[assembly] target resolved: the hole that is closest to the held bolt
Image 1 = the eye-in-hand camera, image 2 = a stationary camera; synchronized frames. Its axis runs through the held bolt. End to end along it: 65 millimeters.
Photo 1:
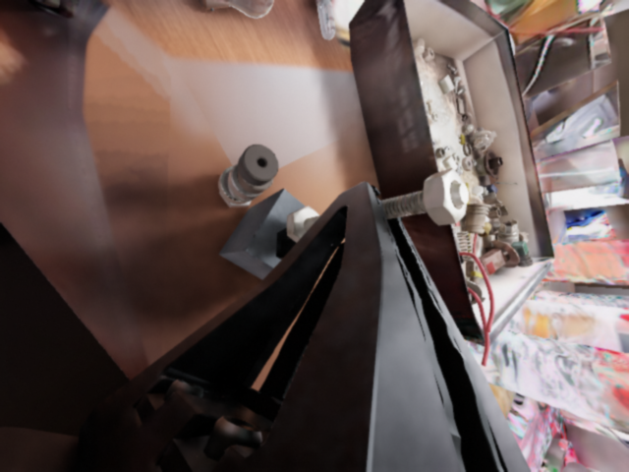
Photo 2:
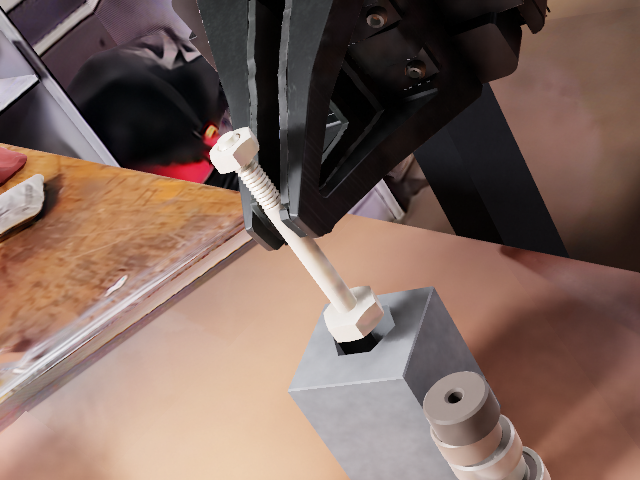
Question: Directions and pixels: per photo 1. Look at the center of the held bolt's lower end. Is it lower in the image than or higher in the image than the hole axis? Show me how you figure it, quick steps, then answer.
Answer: Leading end at [300, 226], hole at [294, 245]
Gap along the axis ≈ 8.4 mm
Pushed straight in, it lands at [291, 229]
Its miss has a component of 16.3 px toward the top of the picture
Scale that way ≈ 2.12 px/mm
Offset = 16.3 / 2.12 = 7.7 mm
Answer: Higher
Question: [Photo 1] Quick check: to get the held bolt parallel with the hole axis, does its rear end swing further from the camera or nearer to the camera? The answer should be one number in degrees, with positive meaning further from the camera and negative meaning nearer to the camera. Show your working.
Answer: If it were straight, the held bolt would be seen about 31° from end-on
It's seen about 34° from end-on
Its rear end leans 34 - 31 = 3° further from the camera, so its leading end points nearer to the camera
Answer: -3
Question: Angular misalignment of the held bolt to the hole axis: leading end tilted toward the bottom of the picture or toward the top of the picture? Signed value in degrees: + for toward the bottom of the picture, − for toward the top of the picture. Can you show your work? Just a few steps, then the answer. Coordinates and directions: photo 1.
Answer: Leading end at [300, 226]
50 mm back along its center line: [401, 206]
If it were straight, that would be at [395, 203]
The difference has a component of 3.3 px toward the bottom of the picture
At about 3.71 px/mm, that's 3.3 / 3.71 = 0.9 mm
Its rear end leans asin(0.9 / 50) = 1° that way, so its leading end points toward the top of the picture
Answer: -1
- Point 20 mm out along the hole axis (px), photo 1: [318, 242]
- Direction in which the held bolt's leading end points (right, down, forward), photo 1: [-0.60, 0.08, 0.80]
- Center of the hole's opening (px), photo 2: [363, 330]
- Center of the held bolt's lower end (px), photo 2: [359, 321]
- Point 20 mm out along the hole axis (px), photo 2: [330, 278]
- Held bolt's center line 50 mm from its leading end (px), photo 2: [260, 185]
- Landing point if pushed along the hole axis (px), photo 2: [372, 342]
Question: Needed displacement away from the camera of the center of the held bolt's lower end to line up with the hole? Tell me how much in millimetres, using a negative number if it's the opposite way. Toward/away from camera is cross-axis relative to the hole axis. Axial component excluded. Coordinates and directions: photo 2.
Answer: 7.7
